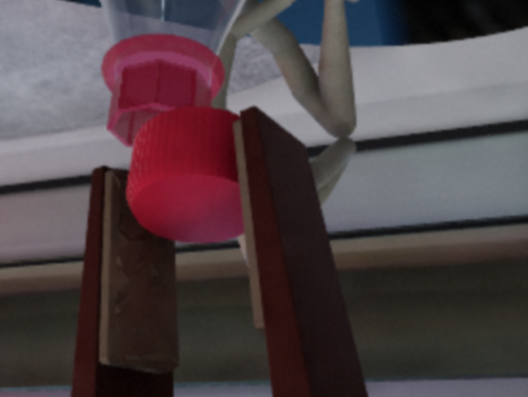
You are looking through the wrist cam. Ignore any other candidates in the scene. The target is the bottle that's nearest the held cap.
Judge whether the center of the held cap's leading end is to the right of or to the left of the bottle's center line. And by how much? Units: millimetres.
Right, 10.1 mm
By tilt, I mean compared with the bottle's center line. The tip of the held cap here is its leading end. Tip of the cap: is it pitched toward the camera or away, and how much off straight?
Away, 10°
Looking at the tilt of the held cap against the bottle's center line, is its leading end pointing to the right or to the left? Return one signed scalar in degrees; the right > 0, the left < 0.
+1
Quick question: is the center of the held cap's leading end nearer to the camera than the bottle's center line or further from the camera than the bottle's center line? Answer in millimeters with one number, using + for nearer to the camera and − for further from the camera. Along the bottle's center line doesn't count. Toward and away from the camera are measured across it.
+5.6
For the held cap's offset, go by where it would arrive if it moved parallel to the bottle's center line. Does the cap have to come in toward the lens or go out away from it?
out
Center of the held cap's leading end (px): (200,150)
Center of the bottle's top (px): (158,130)
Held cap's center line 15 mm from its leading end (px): (197,207)
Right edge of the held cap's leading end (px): (265,154)
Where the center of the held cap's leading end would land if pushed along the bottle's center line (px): (201,121)
